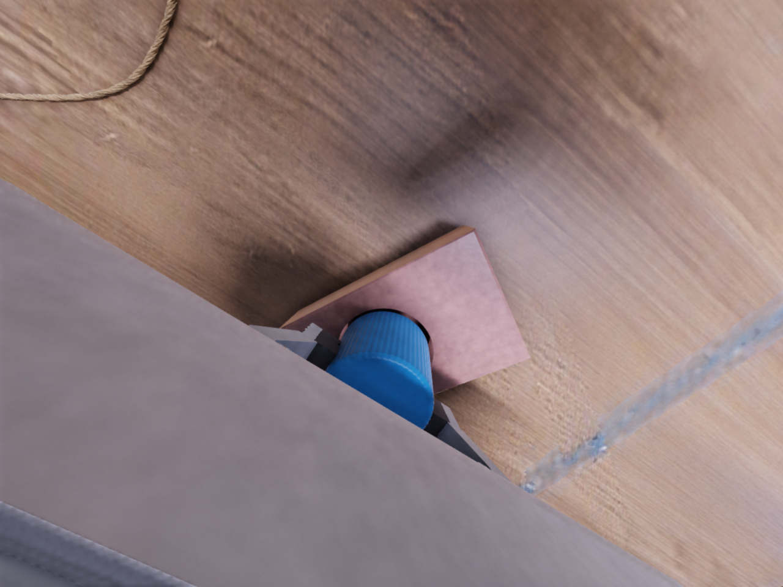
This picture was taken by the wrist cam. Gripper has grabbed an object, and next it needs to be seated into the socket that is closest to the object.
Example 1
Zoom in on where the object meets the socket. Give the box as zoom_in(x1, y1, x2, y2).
zoom_in(270, 240, 470, 440)
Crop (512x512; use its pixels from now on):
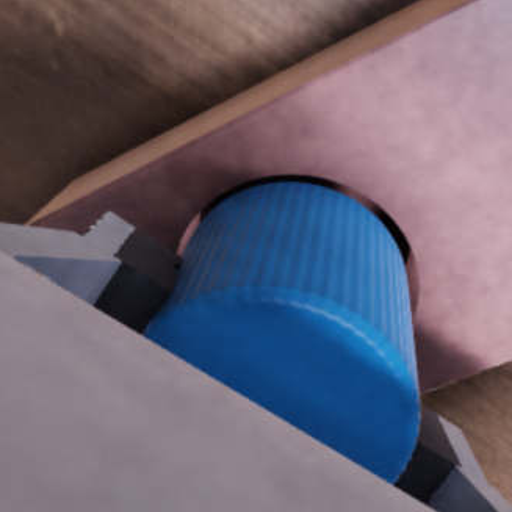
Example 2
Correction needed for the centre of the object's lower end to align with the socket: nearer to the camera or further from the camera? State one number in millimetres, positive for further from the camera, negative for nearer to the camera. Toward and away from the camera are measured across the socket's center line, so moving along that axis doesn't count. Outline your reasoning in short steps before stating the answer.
Leading end at (293, 285), socket at (295, 288)
Gap along the axis ≈ 2.1 mm
Pushed straight in, it lands at (294, 279)
Its miss has a component of 8.8 px nearer to the camera
Scale that way ≈ 4.61 px/mm
Offset = 8.8 / 4.61 = 1.9 mm
So: +1.9
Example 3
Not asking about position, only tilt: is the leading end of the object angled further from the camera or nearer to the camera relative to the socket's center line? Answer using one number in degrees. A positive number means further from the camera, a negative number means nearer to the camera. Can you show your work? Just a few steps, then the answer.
If it were straight, the object would be seen about 33° from end-on
It's seen about 33° from end-on
Its rear end leans 33 - 33 = 0°
So: 0
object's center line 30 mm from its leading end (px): (271, 403)
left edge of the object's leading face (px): (182, 265)
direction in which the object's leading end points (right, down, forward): [0.07, -0.33, 0.94]
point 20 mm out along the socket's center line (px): (283, 357)
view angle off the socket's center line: 33°
